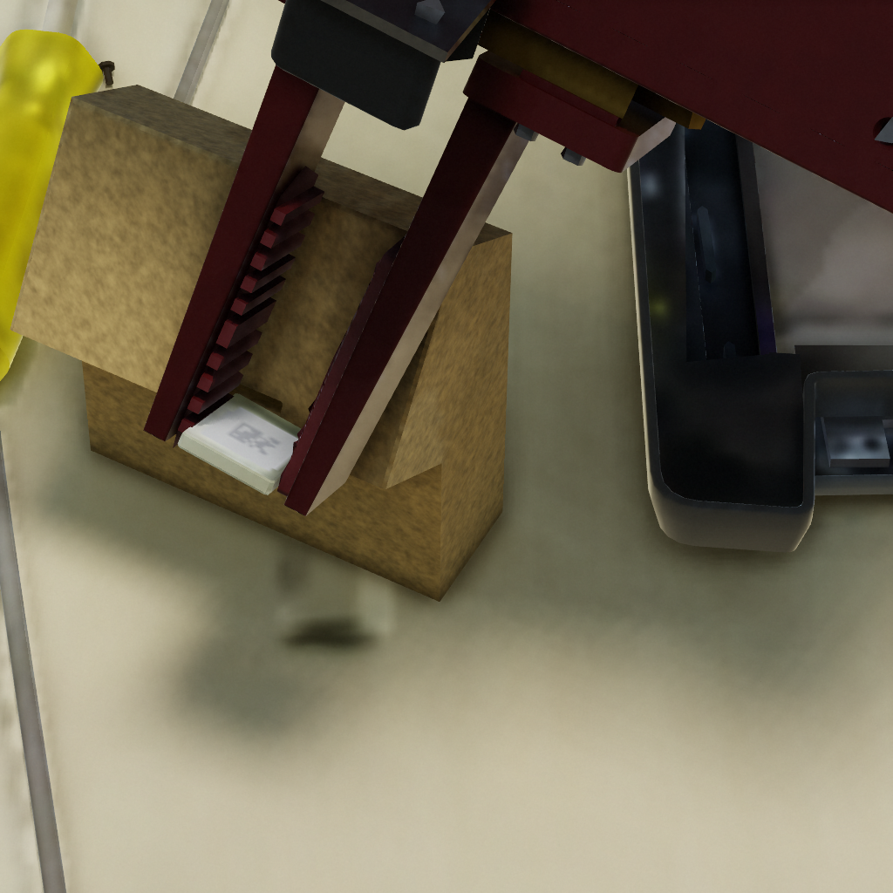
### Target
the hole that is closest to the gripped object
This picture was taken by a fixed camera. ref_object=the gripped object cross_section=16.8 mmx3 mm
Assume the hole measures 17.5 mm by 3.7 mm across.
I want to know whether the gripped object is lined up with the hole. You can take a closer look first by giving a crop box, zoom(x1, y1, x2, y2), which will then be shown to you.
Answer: zoom(170, 200, 500, 530)
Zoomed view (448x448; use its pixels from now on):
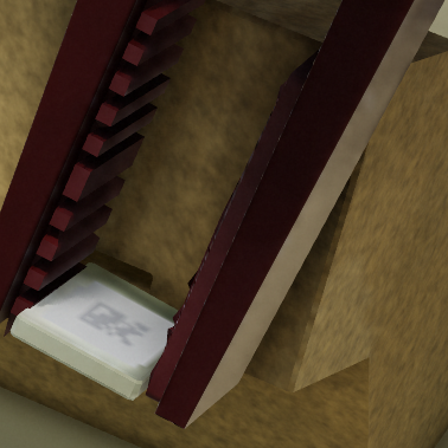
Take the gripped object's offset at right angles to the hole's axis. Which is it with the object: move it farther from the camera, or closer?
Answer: Move it farther from the camera, 9.4 mm.
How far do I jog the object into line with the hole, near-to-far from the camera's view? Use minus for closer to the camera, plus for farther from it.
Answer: +9.4 mm
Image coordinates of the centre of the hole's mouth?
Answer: (88, 262)
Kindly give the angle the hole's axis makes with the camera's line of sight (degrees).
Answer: 28°
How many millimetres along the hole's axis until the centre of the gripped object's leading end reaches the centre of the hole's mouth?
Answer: 7.7 mm
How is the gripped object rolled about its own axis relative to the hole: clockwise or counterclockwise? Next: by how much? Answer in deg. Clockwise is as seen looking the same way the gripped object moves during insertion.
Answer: Clockwise, 9°
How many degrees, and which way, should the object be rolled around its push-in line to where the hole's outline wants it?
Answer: 9° counterclockwise.
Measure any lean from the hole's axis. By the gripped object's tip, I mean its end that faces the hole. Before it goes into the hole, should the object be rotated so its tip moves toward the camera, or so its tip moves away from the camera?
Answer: It should be rotated so its tip moves toward the camera.
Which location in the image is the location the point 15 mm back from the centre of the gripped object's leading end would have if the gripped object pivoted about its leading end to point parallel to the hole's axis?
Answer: (90, 324)
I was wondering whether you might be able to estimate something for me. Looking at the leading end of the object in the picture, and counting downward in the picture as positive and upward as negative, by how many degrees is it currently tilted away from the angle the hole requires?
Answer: -6°
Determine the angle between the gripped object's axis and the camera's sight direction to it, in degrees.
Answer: 24°
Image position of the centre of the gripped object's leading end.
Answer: (145, 302)
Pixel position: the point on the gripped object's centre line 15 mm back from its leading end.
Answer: (104, 334)
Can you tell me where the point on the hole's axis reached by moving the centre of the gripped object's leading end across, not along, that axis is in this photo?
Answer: (60, 272)
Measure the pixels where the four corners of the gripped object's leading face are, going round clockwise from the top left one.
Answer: (90, 259), (210, 325), (200, 346), (80, 280)
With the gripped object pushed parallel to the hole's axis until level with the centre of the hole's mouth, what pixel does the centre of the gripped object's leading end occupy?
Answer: (172, 292)
